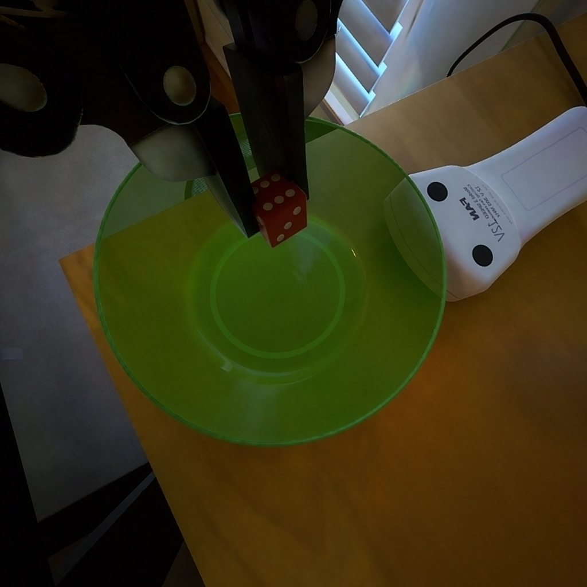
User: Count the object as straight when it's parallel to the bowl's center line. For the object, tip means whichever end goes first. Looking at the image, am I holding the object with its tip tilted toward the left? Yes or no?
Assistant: No
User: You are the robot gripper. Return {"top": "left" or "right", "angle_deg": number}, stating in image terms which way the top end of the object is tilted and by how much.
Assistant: {"top": "left", "angle_deg": 8}
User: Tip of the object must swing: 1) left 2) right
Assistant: 1
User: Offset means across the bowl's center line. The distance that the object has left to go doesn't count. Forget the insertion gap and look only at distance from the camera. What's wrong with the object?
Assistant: Too far from the camera.
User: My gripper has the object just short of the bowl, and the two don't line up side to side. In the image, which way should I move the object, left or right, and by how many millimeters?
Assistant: Left, 1 mm
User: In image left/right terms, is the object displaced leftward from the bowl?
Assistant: No
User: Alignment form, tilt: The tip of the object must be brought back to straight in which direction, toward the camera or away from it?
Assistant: The tip must be brought back 11° away from the camera.
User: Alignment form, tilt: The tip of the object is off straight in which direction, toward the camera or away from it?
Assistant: The tip is off straight by 11° toward the camera.
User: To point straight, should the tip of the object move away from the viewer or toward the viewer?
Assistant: away
